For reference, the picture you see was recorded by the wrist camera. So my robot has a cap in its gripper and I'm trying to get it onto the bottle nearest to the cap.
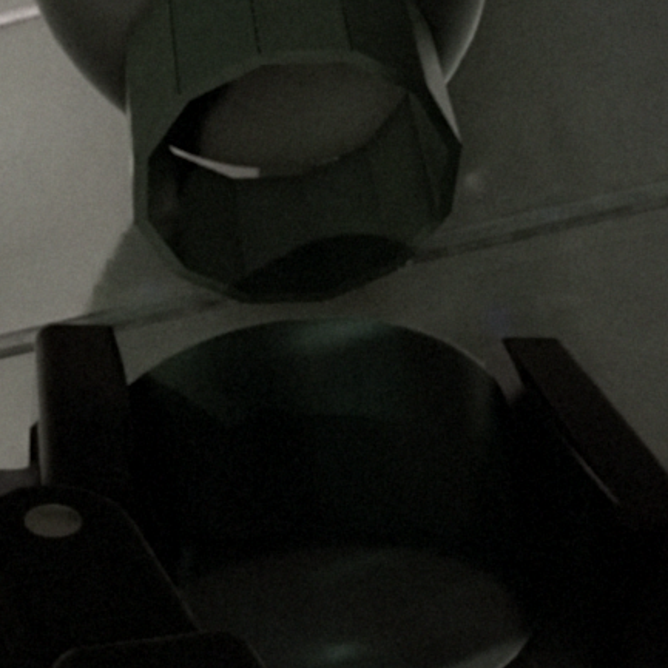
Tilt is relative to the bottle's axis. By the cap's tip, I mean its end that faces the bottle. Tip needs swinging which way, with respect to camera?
Away from the camera.

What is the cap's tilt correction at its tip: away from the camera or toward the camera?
The tip needs 7° away from the camera.

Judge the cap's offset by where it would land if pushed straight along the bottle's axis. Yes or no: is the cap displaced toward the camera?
No

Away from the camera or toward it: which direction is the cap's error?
Away from the camera.

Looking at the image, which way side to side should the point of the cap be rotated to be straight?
Left

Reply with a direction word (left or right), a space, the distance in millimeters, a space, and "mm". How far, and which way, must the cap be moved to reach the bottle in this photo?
right 3 mm

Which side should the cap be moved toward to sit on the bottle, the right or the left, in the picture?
right

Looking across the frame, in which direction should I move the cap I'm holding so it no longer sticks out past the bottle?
To the right.
